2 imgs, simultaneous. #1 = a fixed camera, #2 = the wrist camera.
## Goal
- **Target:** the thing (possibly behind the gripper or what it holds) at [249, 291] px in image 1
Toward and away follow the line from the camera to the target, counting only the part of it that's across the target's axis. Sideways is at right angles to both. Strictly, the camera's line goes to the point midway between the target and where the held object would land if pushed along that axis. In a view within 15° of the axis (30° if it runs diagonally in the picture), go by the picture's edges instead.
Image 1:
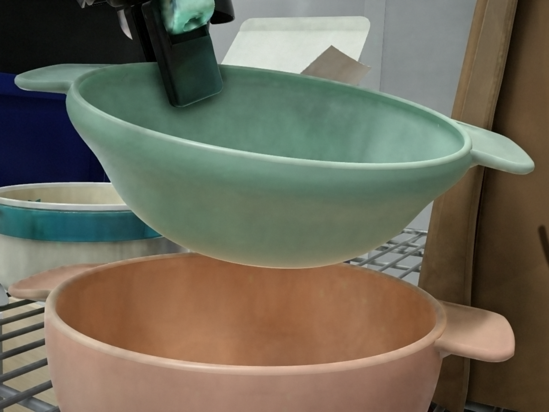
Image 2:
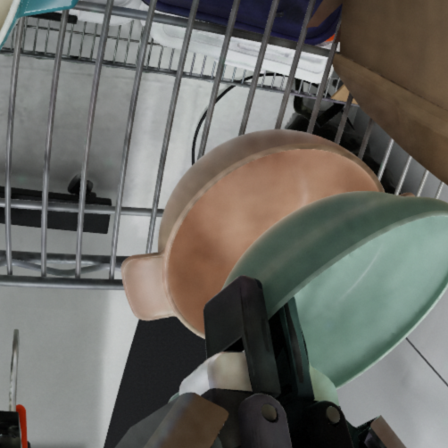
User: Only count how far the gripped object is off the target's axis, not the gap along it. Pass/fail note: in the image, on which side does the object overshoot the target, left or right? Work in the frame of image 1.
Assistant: Right
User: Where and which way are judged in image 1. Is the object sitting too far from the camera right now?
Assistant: Yes
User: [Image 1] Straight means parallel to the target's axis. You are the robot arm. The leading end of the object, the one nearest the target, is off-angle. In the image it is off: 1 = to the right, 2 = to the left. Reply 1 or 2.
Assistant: 2
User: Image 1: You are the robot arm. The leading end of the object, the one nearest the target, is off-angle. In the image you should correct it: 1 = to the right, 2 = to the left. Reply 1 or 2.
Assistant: 1
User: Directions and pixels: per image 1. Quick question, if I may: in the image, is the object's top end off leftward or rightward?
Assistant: It is off 5° rightward.
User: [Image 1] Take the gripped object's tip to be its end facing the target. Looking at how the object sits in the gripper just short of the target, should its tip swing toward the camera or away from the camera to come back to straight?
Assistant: Its tip should swing 15° toward the camera.
